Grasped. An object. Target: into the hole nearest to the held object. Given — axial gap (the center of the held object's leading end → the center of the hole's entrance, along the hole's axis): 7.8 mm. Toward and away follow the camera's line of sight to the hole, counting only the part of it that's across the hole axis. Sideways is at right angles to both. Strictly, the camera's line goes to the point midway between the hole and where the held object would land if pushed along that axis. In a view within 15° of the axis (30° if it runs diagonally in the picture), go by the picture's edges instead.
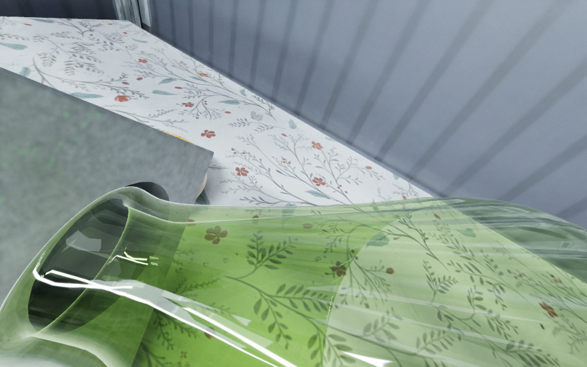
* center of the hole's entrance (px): (120, 250)
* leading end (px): (82, 260)
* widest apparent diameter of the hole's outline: 190 px
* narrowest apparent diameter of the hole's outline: 84 px
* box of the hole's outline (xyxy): [28, 181, 169, 334]
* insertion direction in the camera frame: [-0.93, -0.36, 0.01]
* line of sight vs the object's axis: 71°
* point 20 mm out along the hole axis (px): (187, 276)
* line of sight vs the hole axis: 61°
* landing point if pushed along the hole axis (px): (42, 244)
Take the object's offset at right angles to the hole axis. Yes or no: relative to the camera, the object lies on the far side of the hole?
No
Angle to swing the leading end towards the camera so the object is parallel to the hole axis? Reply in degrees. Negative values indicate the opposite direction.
-14
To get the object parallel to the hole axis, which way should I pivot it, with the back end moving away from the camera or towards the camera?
towards
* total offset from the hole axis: 22.9 mm
